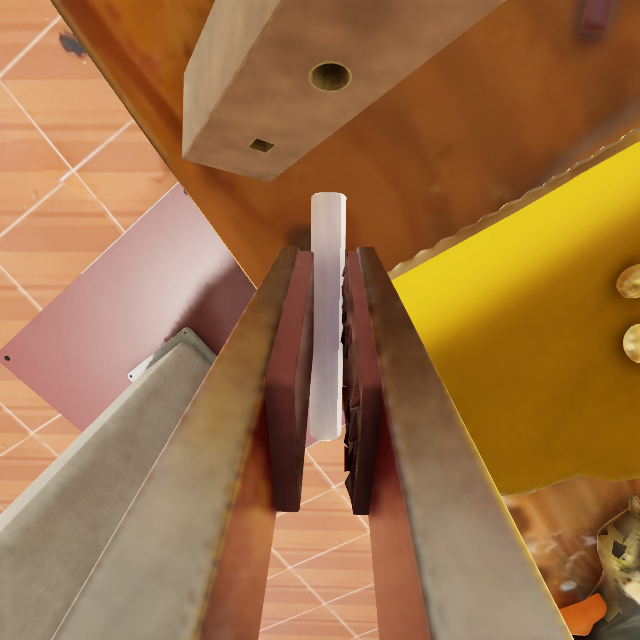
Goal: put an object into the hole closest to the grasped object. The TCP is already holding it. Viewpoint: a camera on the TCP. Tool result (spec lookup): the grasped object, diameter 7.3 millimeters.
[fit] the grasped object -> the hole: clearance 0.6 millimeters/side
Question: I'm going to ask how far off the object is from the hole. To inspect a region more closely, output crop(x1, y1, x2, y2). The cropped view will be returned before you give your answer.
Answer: crop(170, 40, 530, 400)
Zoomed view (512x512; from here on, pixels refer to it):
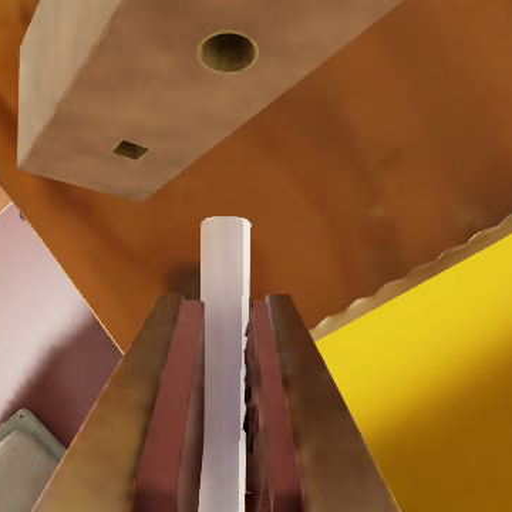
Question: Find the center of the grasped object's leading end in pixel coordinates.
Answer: (225, 220)
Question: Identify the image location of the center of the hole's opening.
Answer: (227, 53)
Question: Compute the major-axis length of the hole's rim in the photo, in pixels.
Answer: 55
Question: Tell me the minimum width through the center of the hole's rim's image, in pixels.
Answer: 39
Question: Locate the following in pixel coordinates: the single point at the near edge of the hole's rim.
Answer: (227, 32)
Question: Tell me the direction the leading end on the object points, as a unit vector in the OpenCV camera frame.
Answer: [0.01, -0.99, -0.16]
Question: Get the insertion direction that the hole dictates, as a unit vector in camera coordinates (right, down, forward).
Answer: [0.01, -1.00, 0.04]
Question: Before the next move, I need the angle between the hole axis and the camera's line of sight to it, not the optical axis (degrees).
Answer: 54
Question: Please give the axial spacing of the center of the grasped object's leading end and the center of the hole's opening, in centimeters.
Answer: 2.64
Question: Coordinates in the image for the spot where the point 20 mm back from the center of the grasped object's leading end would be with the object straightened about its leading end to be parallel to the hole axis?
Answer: (225, 355)
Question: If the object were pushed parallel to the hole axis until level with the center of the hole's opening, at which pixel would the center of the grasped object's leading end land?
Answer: (226, 46)
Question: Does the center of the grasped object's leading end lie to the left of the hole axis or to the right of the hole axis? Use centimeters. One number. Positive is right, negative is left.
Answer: -0.02
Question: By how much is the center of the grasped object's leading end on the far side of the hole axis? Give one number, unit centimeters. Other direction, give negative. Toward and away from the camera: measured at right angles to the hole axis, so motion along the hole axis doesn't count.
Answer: -0.16
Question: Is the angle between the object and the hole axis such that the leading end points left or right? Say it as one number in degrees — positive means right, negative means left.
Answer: 1
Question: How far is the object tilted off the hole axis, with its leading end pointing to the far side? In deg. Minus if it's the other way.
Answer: -12
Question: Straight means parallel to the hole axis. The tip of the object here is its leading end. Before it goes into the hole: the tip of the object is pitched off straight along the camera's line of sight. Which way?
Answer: Toward the lens
